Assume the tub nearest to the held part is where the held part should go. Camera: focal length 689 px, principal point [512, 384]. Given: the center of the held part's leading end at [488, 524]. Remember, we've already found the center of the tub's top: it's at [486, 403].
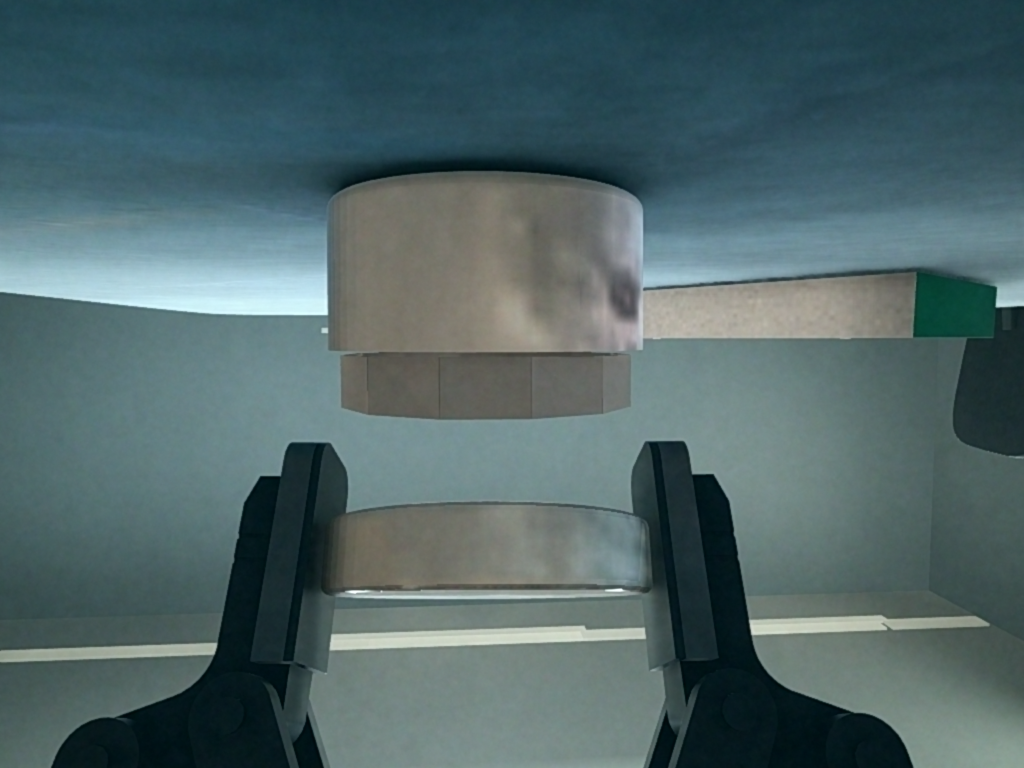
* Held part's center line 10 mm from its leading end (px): [488, 580]
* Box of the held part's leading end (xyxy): [326, 499, 647, 540]
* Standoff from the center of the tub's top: 22.5 mm
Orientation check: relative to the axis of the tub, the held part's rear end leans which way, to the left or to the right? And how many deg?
0°
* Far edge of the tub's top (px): [486, 392]
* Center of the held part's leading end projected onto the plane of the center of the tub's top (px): [487, 403]
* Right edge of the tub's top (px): [627, 402]
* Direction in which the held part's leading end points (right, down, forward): [-0.01, -0.95, 0.32]
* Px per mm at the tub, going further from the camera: 0.5
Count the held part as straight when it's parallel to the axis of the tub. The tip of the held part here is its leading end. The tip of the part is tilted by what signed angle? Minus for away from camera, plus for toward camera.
-22°
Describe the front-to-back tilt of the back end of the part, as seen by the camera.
Leaning toward the camera
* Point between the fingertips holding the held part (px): [488, 469]
